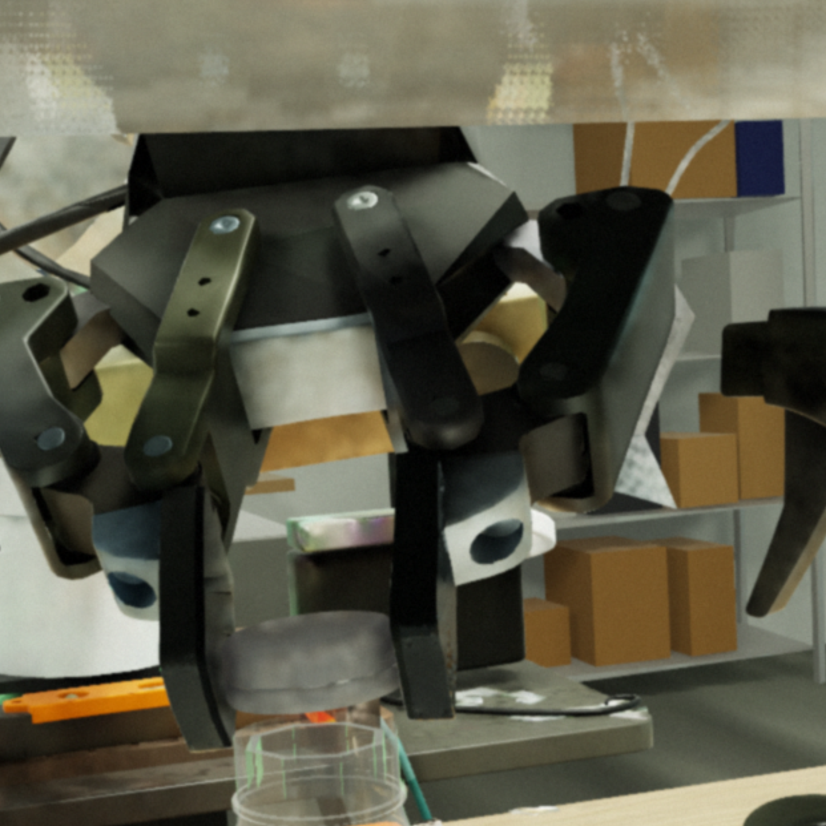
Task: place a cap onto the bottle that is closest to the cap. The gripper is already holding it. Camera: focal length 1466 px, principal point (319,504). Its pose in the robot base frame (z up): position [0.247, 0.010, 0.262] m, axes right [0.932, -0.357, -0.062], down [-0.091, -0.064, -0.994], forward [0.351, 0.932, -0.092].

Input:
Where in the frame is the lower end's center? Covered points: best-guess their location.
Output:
(316,690)

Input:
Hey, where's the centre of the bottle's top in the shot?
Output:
(315,739)

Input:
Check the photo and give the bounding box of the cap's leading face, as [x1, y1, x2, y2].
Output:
[227, 668, 405, 715]

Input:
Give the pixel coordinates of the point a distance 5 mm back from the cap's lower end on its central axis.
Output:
(312,657)

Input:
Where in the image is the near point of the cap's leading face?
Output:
(317,712)

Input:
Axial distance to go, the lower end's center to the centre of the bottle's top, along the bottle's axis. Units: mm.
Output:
6.7 mm

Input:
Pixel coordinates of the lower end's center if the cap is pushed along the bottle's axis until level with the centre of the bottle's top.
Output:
(319,735)

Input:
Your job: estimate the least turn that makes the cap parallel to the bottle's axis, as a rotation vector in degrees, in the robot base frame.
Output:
[1, 4, 0]

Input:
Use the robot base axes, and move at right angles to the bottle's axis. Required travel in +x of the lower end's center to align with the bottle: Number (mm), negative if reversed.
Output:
-1.3

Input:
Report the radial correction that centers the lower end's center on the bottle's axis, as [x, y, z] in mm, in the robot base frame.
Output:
[-1.3, -2.1, 0.0]

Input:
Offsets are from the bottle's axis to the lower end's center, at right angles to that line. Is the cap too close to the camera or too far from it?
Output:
Too far

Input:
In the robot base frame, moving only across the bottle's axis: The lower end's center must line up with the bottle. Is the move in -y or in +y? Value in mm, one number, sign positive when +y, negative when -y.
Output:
-2.1

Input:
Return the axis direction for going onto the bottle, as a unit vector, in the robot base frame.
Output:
[0.00, 0.00, -1.00]

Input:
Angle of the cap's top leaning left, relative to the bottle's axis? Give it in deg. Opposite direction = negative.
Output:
+4
